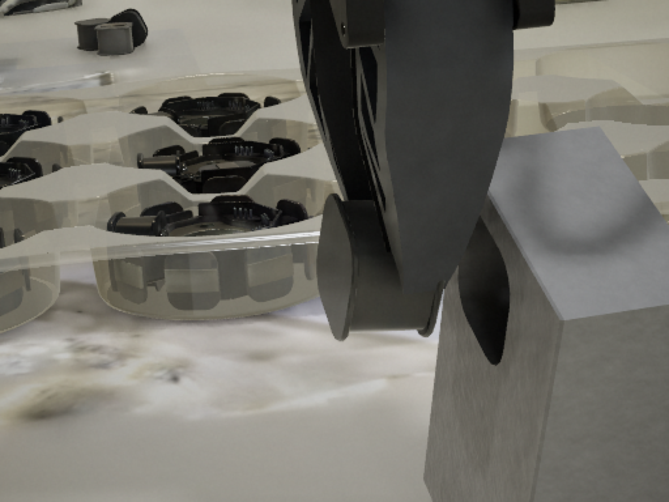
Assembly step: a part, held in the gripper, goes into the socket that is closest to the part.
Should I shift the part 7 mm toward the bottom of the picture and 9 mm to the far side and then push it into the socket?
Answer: No. Tilt the part's back end 6° toward the bottom of the picture, pivoting on its leading end. Then make that move, and push it straight in.
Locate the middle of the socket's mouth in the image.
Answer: (482, 286)
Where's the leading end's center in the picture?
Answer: (428, 263)
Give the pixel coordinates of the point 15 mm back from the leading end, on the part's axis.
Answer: (361, 266)
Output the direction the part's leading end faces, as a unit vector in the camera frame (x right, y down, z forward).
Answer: [0.97, -0.04, 0.25]
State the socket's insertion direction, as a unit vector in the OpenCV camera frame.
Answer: [0.96, -0.13, 0.24]
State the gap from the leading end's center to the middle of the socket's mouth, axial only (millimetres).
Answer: 14
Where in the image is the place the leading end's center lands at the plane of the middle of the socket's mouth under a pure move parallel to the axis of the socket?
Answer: (491, 254)
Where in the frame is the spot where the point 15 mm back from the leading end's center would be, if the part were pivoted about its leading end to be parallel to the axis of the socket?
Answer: (361, 273)
